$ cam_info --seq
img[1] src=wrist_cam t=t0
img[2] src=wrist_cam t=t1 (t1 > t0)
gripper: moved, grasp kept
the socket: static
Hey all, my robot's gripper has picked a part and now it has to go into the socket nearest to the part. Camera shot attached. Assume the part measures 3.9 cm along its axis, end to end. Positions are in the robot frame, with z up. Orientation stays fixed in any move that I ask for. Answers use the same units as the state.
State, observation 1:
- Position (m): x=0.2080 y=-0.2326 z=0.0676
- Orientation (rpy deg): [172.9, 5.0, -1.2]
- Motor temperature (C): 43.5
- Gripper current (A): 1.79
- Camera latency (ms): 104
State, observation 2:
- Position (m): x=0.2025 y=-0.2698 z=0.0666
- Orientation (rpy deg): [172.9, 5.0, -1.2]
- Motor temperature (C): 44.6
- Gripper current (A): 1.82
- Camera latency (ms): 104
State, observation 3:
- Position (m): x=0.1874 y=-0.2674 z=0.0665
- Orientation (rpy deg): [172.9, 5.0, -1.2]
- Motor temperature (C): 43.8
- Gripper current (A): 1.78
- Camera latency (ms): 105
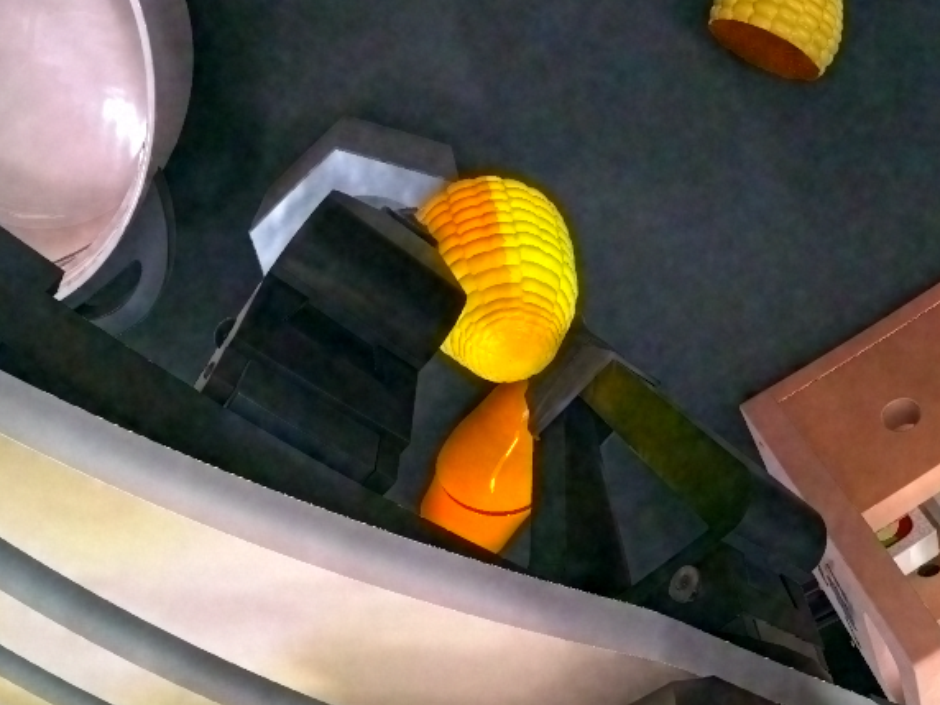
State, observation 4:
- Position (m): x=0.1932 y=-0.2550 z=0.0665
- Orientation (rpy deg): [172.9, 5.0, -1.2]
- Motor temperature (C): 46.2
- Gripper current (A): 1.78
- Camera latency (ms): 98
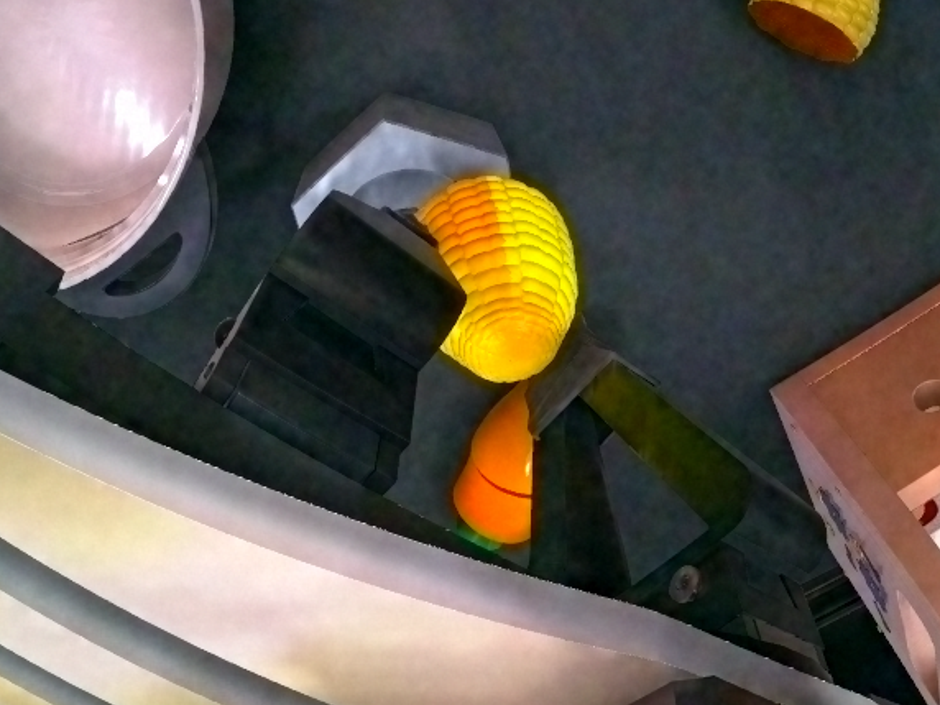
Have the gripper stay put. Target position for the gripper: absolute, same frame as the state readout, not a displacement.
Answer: x=0.1932 y=-0.2550 z=0.0665
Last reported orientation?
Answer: [172.9, 5.0, -1.2]
